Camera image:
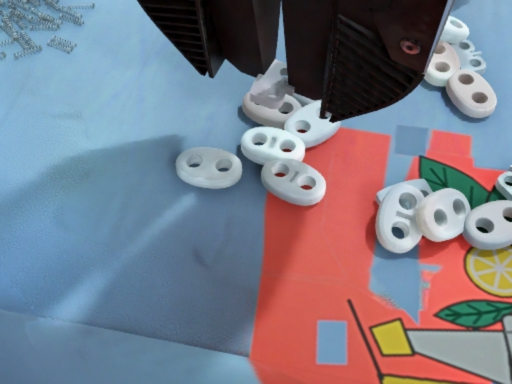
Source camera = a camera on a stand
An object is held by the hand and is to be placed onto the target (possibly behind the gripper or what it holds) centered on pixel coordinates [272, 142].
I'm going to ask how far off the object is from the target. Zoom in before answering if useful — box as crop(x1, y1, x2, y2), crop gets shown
crop(200, 30, 360, 190)
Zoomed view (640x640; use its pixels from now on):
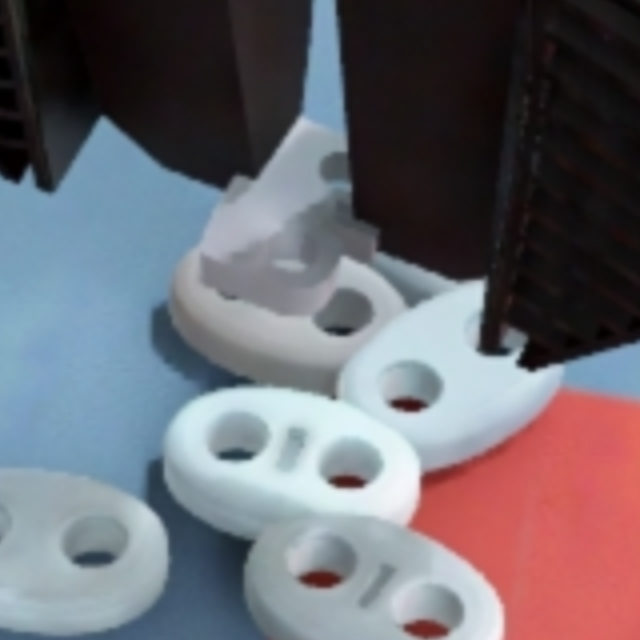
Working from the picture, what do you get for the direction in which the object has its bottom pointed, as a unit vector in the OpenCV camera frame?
[-0.08, 0.60, 0.79]
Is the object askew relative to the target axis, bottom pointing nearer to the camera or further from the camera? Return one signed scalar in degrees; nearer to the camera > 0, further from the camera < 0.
0
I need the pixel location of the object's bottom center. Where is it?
(301, 234)
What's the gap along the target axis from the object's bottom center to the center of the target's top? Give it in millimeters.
25.6 mm
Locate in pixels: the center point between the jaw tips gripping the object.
(329, 172)
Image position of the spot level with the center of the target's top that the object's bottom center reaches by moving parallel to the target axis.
(296, 449)
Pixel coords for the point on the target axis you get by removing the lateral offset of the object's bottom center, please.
(296, 234)
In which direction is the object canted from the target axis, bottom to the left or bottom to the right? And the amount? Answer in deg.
5° left
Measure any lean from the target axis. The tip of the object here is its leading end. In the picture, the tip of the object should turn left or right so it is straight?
right
